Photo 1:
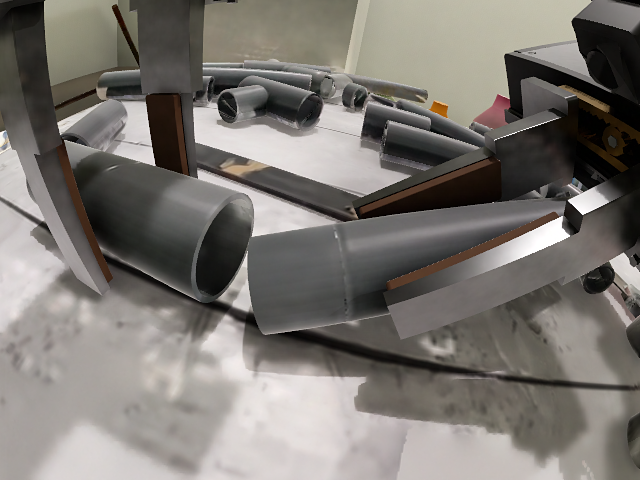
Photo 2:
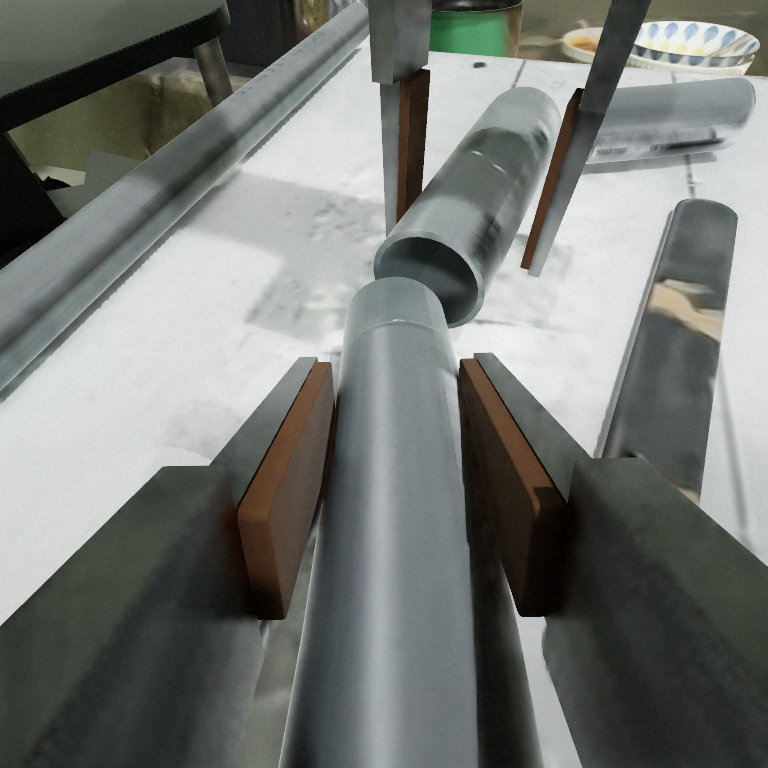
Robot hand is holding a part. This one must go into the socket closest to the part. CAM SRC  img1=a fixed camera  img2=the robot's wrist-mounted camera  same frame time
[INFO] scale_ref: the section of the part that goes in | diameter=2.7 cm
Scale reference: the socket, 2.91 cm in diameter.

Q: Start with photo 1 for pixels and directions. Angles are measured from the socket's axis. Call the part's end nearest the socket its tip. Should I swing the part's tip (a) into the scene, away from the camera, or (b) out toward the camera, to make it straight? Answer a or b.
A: a
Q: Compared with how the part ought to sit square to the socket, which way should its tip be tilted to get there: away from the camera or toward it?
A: Away from the camera
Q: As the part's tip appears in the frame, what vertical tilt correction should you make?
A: Tip tilted up
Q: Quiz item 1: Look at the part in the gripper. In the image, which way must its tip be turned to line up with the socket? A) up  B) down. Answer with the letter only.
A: A
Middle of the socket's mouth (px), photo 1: (225, 248)
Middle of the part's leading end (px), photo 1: (259, 285)
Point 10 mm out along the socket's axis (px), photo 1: (255, 261)
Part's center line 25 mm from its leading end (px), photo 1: (351, 273)
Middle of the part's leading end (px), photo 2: (394, 322)
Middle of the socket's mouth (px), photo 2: (426, 283)
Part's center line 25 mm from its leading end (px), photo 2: (396, 380)
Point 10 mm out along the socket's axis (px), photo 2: (412, 307)
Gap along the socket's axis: 13.4 mm
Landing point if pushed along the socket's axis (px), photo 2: (414, 291)
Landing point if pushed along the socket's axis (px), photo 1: (218, 267)
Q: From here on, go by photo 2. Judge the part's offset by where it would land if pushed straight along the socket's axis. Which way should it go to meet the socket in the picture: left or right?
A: Right
